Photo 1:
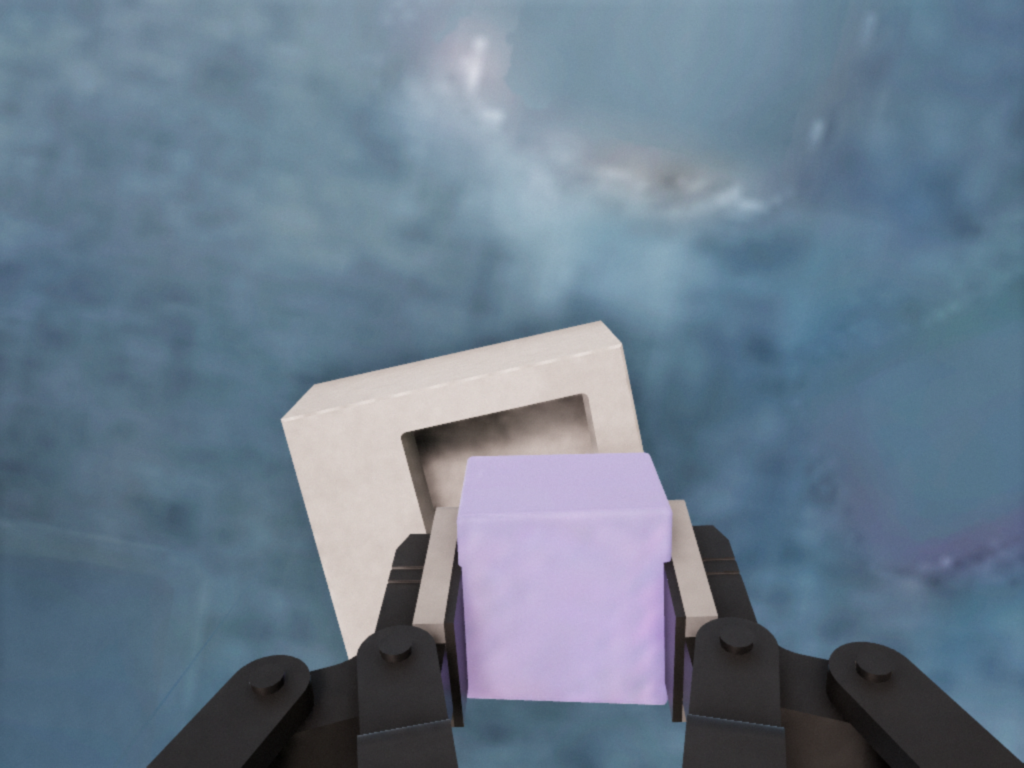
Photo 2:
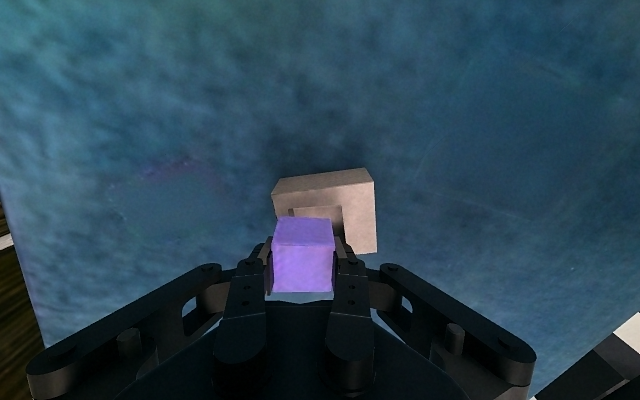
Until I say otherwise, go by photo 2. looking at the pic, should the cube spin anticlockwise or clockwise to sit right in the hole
anticlockwise
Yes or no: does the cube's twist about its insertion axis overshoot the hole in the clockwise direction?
Yes
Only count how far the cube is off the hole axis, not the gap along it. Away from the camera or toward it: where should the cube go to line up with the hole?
Away from it
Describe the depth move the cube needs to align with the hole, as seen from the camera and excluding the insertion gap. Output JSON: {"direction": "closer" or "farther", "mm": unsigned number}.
{"direction": "farther", "mm": 1.9}
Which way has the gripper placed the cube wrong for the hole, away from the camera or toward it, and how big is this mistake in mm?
Toward the camera, 1.9 mm.
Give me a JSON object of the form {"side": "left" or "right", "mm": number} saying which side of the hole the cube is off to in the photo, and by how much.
{"side": "left", "mm": 9.7}
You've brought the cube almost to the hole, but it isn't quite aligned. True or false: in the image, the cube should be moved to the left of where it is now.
False
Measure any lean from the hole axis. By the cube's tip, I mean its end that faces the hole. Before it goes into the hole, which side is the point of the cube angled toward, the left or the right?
It's angled toward the left.
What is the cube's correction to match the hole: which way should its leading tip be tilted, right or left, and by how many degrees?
Right, 3.6 degrees
